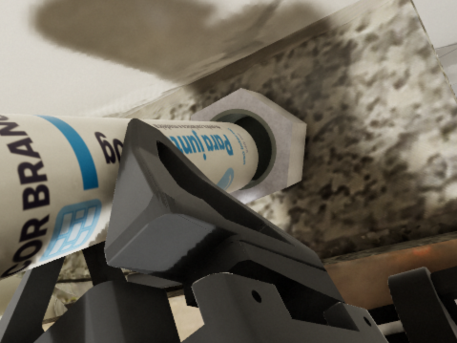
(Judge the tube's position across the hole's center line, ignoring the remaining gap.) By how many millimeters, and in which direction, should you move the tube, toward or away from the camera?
7.4 mm toward the camera
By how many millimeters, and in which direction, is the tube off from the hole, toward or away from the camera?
7.4 mm away from the camera
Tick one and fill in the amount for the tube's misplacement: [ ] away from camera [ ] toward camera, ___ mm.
Away from camera, 7.4 mm
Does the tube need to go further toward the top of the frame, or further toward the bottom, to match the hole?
Further toward the top
